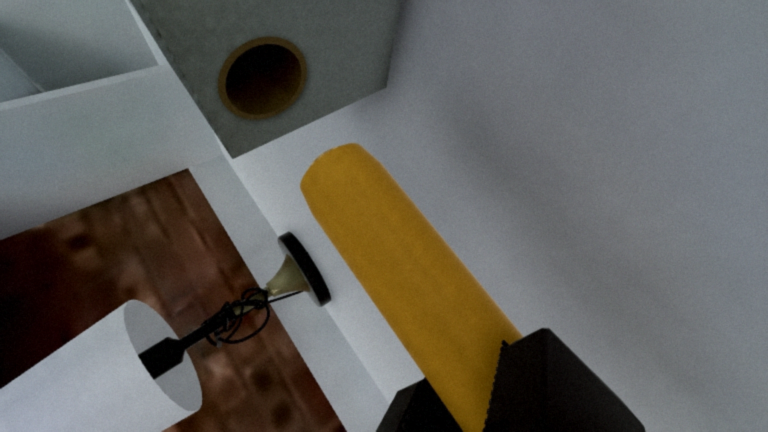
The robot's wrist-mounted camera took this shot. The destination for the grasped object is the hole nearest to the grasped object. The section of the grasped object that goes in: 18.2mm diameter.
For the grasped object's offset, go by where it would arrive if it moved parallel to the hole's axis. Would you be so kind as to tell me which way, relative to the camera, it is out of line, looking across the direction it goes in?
Toward the camera

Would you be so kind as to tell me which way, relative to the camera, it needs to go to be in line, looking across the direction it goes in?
Away from the camera

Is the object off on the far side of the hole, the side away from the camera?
No

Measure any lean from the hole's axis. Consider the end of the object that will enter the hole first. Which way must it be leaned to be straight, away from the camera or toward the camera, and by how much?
Away from the camera, 3.3°

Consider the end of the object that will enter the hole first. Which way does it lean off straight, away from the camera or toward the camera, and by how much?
Toward the camera, 3.3°
